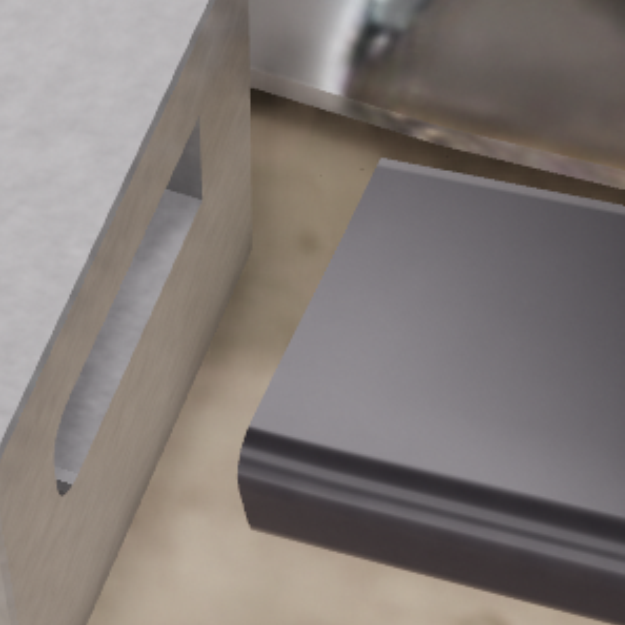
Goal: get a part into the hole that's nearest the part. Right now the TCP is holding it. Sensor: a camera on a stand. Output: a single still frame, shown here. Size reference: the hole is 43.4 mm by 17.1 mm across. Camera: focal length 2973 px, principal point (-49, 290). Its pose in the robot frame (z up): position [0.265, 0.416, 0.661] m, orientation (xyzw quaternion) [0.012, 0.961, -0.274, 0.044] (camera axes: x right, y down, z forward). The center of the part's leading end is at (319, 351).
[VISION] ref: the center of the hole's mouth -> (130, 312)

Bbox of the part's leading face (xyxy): [238, 169, 398, 531]
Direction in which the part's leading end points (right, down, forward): [-0.87, -0.20, 0.44]
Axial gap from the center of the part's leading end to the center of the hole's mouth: 2.2 cm
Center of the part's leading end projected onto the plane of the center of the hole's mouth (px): (127, 290)
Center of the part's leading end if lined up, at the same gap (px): (319, 372)
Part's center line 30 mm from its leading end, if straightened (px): (594, 437)
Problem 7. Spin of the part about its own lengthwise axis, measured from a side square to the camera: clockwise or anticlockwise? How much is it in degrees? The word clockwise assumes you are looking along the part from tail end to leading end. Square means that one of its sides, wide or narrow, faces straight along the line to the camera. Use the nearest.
Clockwise, 35 deg
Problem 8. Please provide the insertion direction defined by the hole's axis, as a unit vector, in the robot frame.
[0.92, -0.40, 0.00]
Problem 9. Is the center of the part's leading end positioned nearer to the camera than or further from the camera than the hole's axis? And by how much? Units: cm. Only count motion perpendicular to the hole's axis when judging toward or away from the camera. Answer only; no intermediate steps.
Nearer, 0.5 cm
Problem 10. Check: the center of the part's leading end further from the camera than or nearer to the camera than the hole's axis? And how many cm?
Nearer, 0.5 cm
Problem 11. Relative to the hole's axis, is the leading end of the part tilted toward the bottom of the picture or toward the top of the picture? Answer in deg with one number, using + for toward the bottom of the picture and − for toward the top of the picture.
4
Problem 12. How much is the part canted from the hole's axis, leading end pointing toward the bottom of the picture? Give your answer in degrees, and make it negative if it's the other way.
4
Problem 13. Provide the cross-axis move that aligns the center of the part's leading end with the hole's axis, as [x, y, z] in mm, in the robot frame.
[-0.1, -0.3, -5.0]
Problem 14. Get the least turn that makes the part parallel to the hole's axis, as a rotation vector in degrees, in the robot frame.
[-4, -10, 1]
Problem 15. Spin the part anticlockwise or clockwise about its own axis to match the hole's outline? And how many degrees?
Anticlockwise, 4 deg
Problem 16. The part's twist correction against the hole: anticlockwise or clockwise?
The twist correction is anticlockwise.
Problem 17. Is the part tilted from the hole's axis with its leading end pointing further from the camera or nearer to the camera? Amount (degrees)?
Further, 10 deg
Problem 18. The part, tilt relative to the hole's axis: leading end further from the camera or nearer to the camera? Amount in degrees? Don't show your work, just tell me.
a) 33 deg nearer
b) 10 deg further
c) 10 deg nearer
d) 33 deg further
b
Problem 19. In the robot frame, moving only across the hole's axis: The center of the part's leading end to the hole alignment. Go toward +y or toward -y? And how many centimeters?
0.0 cm
